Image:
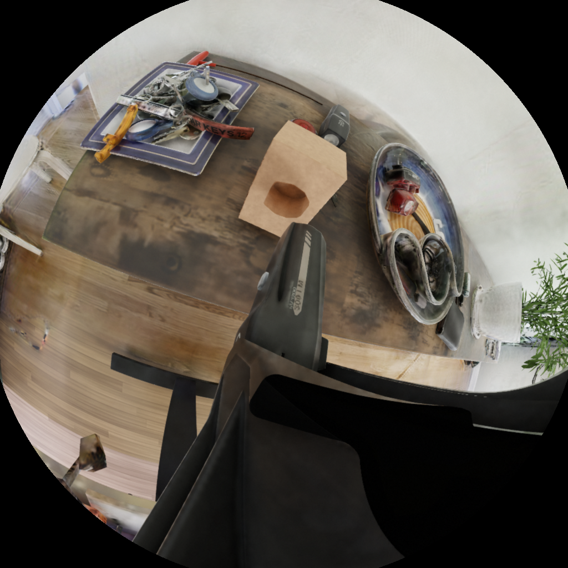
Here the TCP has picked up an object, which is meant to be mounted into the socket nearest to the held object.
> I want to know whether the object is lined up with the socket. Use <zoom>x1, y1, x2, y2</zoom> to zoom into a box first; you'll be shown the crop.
<zoom>190, 120, 440, 370</zoom>
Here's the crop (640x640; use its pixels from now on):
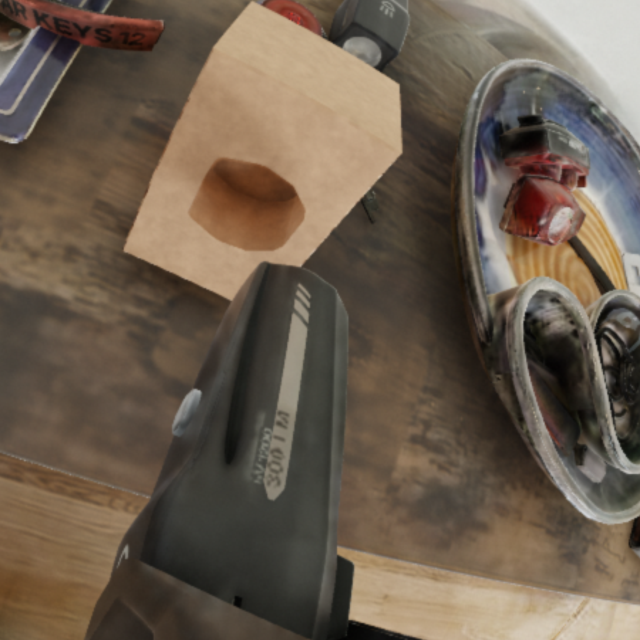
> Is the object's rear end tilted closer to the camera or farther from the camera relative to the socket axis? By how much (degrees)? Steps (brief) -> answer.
If it were straight, the object would be seen about 48° from end-on
It's seen about 42° from end-on
Its rear end leans 48 - 42 = 6° closer to the camera, so its leading end points farther from the camera
So: Closer, 6°
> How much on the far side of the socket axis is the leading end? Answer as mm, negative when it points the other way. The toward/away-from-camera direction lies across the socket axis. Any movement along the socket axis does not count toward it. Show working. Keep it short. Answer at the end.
Leading end at [284, 305], socket at [244, 207]
Gap along the axis ≈ 29.7 mm
Pushed straight in, it lands at [302, 228]
Its miss has a component of 4.7 px farther from the camera
Scale that way ≈ 2.76 px/mm
Offset = 4.7 / 2.76 = 1.7 mm
So: 1.7
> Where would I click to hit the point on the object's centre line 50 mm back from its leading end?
[246, 488]
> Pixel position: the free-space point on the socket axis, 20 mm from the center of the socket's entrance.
[227, 255]
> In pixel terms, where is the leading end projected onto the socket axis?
[218, 282]
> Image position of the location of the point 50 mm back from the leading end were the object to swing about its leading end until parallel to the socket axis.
[240, 499]
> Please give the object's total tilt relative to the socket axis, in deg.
6°
